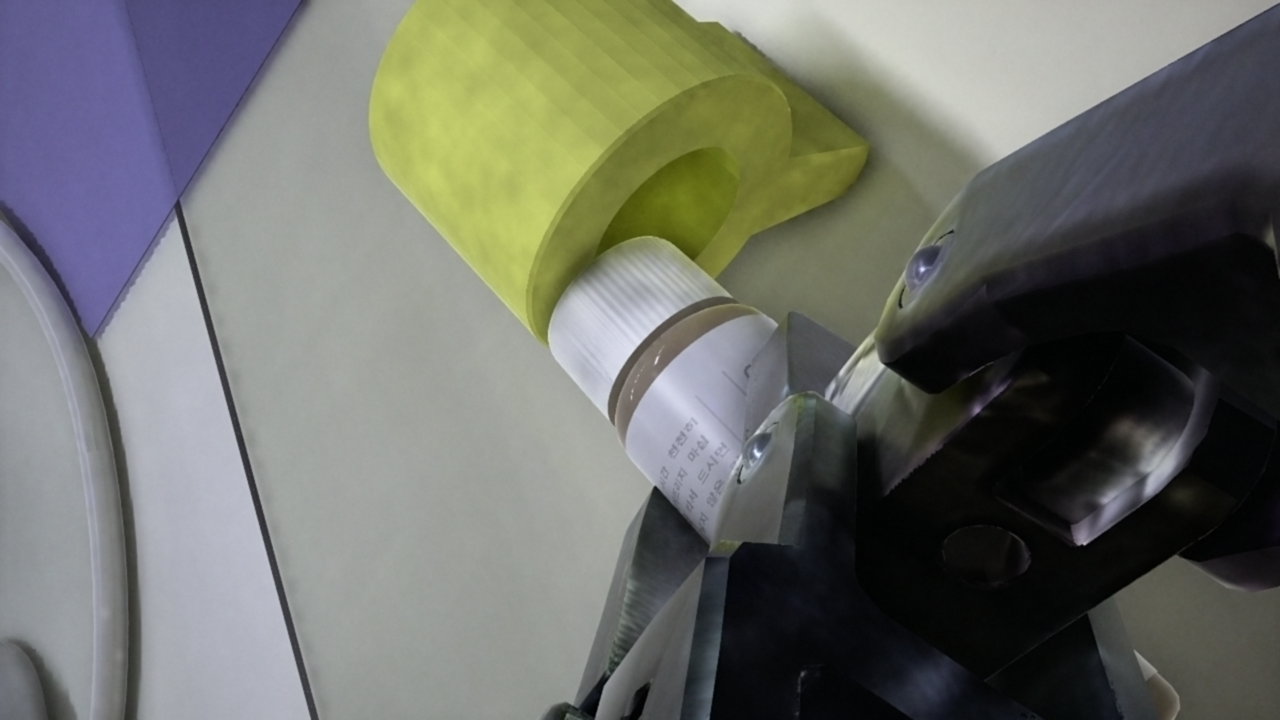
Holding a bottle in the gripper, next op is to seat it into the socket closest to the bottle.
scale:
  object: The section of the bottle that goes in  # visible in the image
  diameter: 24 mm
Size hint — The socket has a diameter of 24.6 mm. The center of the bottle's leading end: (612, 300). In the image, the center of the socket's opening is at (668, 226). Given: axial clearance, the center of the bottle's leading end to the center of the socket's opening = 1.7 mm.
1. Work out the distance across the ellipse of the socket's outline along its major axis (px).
192 px
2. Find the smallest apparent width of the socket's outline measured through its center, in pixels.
90 px
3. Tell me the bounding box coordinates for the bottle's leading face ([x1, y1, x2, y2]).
[545, 233, 676, 363]
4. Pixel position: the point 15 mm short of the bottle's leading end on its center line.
(686, 374)
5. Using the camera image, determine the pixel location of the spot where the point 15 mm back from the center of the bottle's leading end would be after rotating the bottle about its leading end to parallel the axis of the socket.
(689, 378)
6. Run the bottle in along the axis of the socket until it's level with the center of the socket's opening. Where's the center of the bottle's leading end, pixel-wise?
(604, 291)
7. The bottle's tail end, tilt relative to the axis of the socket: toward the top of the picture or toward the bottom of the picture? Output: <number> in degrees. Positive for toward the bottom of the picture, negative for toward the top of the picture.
0
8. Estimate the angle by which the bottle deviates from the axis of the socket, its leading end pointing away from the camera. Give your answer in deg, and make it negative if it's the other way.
4
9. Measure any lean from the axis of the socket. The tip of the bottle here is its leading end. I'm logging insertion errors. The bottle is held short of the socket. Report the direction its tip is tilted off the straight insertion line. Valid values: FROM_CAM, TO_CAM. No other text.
FROM_CAM
